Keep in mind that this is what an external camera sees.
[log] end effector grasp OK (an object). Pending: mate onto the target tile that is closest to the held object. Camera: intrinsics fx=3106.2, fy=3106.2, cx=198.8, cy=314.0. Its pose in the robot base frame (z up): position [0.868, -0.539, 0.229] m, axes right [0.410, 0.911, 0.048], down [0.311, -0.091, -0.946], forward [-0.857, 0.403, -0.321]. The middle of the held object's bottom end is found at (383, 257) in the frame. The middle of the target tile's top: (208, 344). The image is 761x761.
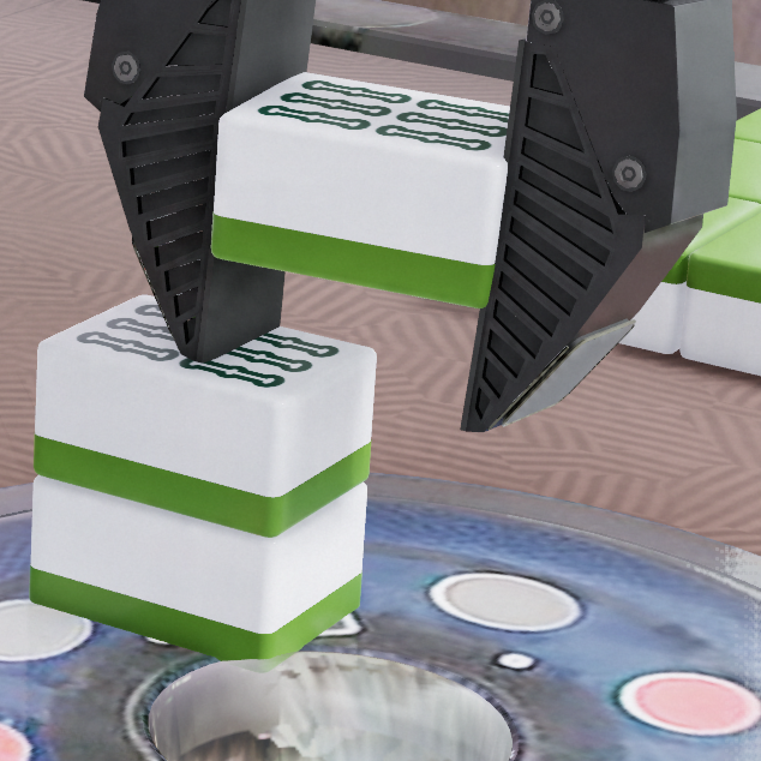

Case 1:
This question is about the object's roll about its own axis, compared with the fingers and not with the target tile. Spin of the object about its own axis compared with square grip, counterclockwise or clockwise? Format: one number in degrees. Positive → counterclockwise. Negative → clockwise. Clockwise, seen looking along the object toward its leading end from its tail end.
7
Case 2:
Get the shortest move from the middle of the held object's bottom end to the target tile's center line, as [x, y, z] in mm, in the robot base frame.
[-21.1, -21.8, 0.0]
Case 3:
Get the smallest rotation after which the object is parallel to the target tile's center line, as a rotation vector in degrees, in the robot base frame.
[0, -1, 0]
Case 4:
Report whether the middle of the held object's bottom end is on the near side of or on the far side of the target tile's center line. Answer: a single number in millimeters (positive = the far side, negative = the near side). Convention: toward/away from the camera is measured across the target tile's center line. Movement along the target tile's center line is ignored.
-9
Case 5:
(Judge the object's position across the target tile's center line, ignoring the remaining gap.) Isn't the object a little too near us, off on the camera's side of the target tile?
Yes
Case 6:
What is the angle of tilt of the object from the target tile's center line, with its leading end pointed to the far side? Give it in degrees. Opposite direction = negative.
1
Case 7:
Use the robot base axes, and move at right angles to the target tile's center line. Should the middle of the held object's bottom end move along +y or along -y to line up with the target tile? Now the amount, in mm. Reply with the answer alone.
22 mm -y
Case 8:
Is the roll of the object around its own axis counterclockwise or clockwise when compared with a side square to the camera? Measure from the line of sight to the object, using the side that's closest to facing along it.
clockwise
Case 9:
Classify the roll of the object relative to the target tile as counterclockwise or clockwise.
counterclockwise
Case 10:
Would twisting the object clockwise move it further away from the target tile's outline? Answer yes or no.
No
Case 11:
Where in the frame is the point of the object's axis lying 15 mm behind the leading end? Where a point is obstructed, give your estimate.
(390, 171)
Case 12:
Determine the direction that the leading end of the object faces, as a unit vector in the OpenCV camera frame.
[-0.05, 0.94, 0.33]
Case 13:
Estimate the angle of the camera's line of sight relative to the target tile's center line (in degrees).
71
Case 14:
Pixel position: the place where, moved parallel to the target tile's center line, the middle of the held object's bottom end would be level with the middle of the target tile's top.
(375, 371)
